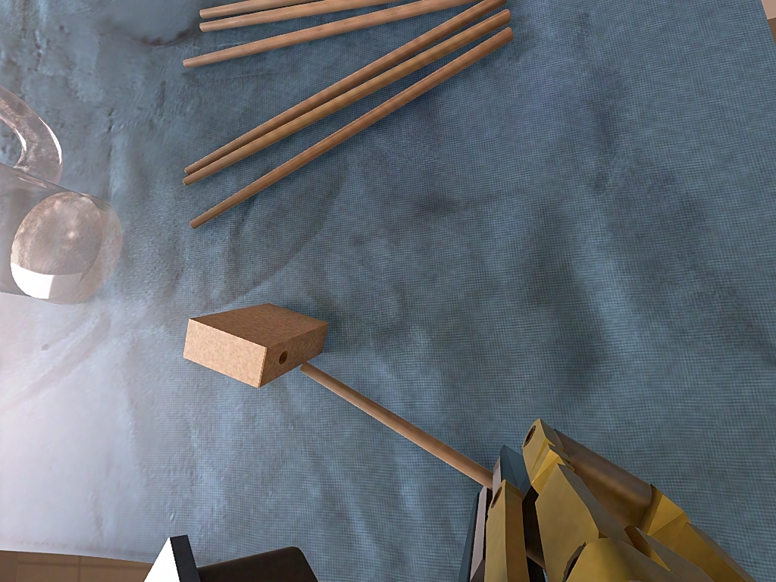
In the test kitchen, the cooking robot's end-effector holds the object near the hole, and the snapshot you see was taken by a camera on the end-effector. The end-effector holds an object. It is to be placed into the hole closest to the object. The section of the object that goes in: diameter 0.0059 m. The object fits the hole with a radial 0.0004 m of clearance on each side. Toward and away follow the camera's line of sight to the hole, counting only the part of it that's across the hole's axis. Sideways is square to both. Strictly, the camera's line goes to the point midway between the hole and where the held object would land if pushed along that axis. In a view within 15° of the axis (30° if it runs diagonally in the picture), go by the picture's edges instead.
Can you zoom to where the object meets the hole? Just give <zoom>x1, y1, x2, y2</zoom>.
<zoom>260, 310, 360, 410</zoom>
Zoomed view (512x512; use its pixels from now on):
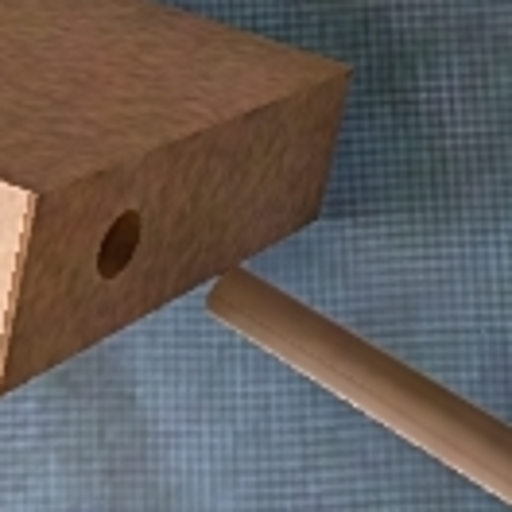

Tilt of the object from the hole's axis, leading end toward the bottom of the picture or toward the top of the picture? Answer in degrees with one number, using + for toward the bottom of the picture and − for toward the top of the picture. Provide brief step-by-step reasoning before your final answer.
Leading end at [219, 285]
20 mm back along its center line: [398, 395]
If it were straight, that would be at [408, 357]
The difference has a component of 39.1 px toward the bottom of the picture
At about 11.37 px/mm, that's 39.1 / 11.37 = 3.4 mm
Its back end leans asin(3.4 / 20) = 10° that way, so its leading end points toward the top of the picture
=> -10

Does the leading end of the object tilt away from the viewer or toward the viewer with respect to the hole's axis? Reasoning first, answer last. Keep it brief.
If it were straight, the object would be seen about 66° from end-on
It's seen about 76° from end-on
Its back end leans 76 - 66 = 10° away from the viewer, so its leading end points toward the viewer
=> Toward

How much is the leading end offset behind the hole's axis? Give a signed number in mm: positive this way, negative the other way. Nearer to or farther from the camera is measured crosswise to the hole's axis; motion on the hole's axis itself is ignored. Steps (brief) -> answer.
Leading end at [219, 285], hole at [119, 244]
Gap along the axis ≈ 6.7 mm
Pushed straight in, it lands at [157, 262]
Its miss has a component of 42.0 px away from the viewer
Scale that way ≈ 4.85 px/mm
Offset = 42.0 / 4.85 = 8.7 mm
=> +8.7

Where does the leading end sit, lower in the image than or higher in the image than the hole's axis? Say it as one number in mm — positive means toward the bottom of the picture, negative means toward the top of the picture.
+0.3

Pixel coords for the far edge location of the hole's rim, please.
[135, 250]

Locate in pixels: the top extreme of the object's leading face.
[234, 261]

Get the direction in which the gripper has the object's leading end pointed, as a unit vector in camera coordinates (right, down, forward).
[-0.87, -0.48, 0.15]

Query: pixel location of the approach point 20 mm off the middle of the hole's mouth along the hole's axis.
[314, 318]
